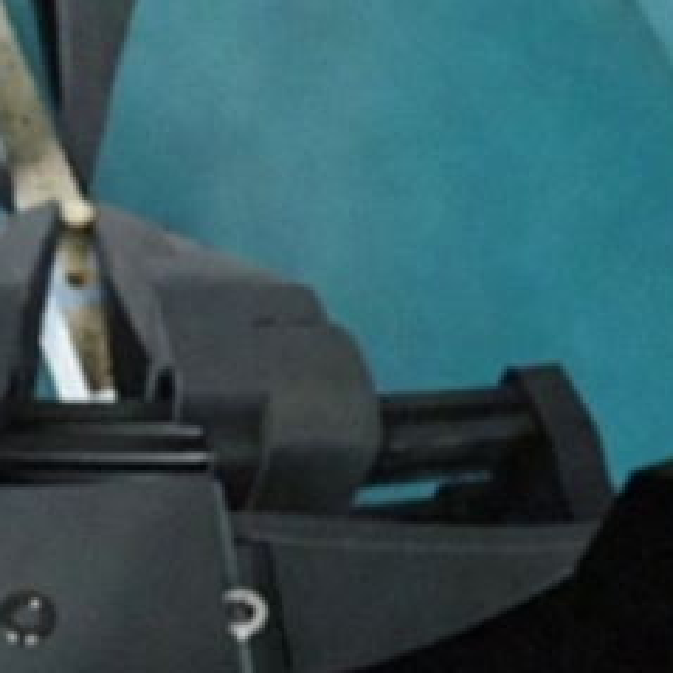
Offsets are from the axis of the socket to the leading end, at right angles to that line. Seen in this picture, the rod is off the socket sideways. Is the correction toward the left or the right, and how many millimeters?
Toward the right, 1.8 mm
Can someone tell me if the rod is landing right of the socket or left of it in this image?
It's landing left of it.
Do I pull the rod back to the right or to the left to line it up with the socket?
right
